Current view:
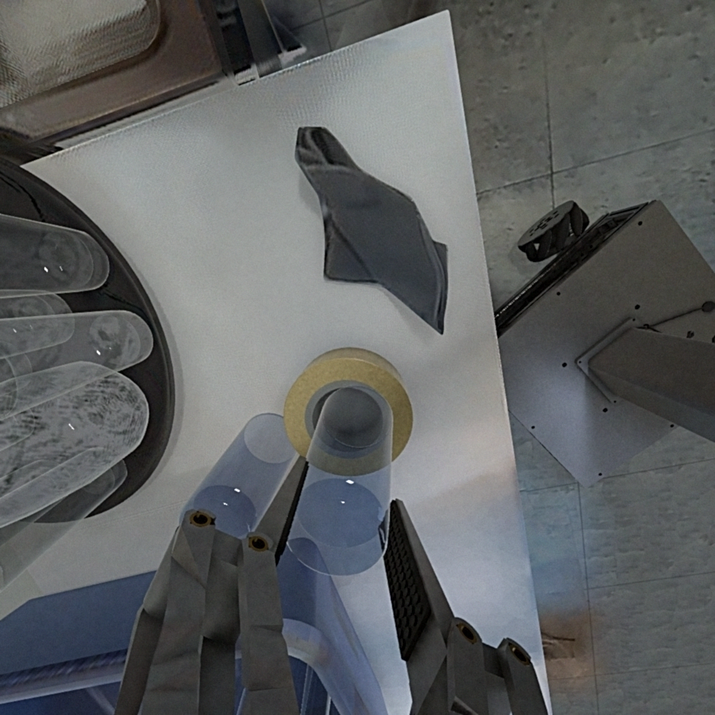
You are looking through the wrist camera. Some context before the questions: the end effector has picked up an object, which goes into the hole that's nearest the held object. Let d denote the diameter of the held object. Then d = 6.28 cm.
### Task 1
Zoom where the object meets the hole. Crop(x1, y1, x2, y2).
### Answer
crop(180, 310, 430, 560)
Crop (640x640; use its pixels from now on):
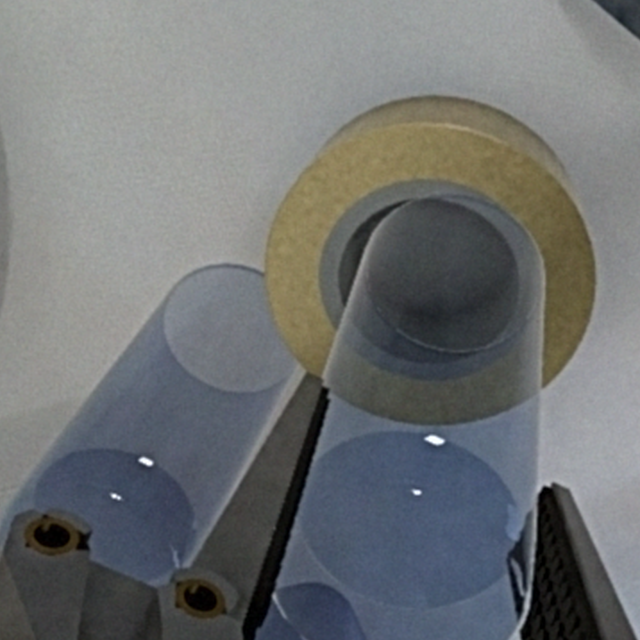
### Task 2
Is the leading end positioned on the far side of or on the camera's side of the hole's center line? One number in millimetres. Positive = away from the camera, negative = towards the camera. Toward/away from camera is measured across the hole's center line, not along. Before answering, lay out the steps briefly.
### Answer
Leading end at (453, 275), hole at (428, 283)
Gap along the axis ≈ 3.8 mm
Pushed straight in, it lands at (453, 270)
Its miss has a component of 17.2 px towards the camera
Scale that way ≈ 2.59 px/mm
Offset = 17.2 / 2.59 = 6.6 mm
Final answer: -6.6
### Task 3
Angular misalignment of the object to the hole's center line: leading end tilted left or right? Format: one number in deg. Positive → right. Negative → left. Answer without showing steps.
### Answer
2
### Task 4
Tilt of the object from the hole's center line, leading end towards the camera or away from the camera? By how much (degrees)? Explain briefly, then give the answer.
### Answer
If it were straight, the object would be seen about 27° from end-on
It's seen about 30° from end-on
Its back end leans 30 - 27 = 3° away from the camera, so its leading end points towards the camera
Final answer: towards, 3°
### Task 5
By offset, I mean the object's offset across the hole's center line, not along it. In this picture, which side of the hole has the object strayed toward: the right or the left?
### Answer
It has strayed toward the right.
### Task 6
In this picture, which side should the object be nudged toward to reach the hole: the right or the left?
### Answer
It should be nudged toward the left.
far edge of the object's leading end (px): (441, 350)
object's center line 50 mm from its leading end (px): (436, 364)
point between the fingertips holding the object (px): (419, 470)
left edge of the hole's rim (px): (338, 270)
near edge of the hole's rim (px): (440, 199)
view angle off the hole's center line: 28°
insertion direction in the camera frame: [0.05, -0.26, 0.96]
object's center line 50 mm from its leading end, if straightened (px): (444, 356)
